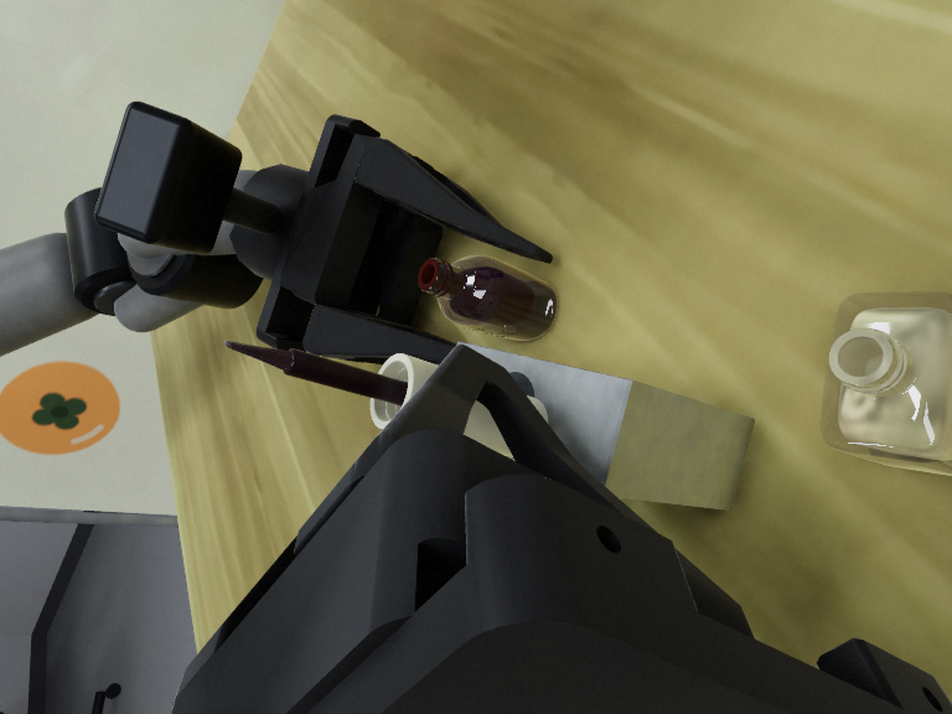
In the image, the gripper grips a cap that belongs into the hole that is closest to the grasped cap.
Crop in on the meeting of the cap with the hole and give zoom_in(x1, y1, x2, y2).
zoom_in(360, 260, 670, 570)
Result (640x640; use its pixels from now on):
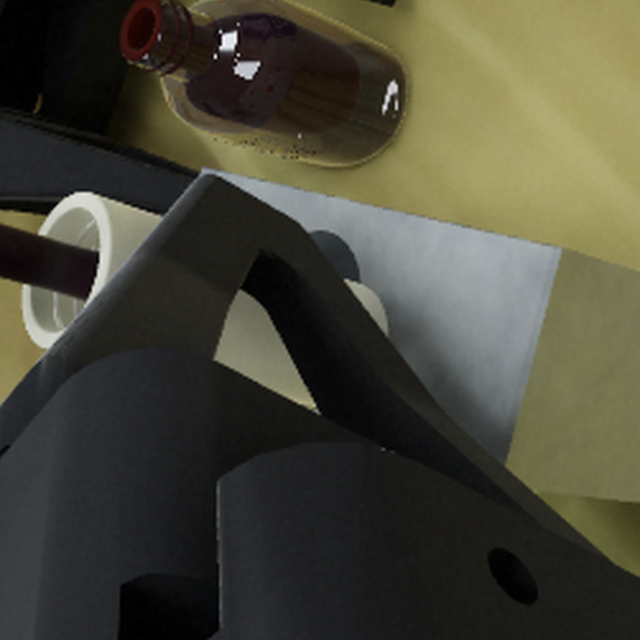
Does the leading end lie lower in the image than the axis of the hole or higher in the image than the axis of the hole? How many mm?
Lower, 5.2 mm
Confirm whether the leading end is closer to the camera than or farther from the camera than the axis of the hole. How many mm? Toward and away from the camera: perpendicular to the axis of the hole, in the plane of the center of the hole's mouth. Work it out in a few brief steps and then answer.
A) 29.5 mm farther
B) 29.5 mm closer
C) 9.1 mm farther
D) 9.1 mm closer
Leading end at [343, 346], hole at [311, 297]
Gap along the axis ≈ 1.6 mm
Pushed straight in, it lands at [352, 348]
Its miss has a component of 50.9 px closer to the camera
Scale that way ≈ 5.59 px/mm
Offset = 50.9 / 5.59 = 9.1 mm
Answer: D
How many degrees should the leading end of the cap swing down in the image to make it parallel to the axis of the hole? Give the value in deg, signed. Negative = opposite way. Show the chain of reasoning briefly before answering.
Leading end at [343, 346]
30 mm back along its center line: [146, 292]
If it were straight, that would be at [152, 308]
The difference has a component of 14.2 px up in the image
At about 9.25 px/mm, that's 14.2 / 9.25 = 1.5 mm
Its tail end leans asin(1.5 / 30) = 3° that way, so its leading end points down in the image
Answer: -3
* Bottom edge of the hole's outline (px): [297, 364]
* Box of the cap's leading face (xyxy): [300, 283, 390, 410]
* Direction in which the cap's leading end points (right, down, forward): [0.77, 0.26, 0.58]
